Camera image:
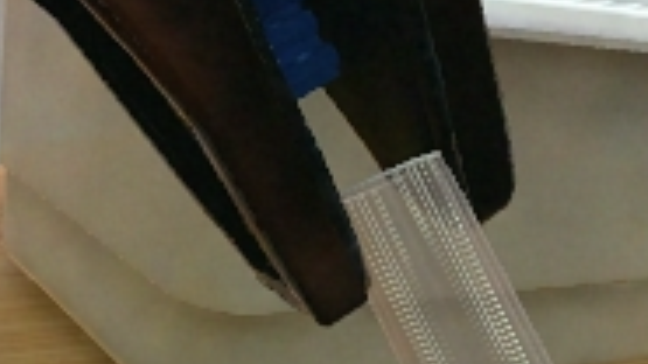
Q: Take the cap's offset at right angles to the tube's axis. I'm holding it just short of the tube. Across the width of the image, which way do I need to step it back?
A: To the right.
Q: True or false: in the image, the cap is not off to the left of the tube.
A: False
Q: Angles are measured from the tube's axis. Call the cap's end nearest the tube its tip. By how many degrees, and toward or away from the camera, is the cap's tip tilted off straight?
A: 12.5 degrees, away from the camera.
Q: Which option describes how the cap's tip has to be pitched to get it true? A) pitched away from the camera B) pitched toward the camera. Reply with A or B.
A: B
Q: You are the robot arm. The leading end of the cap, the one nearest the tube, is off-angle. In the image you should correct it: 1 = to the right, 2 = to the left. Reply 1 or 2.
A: 2
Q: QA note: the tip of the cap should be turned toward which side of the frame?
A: Left
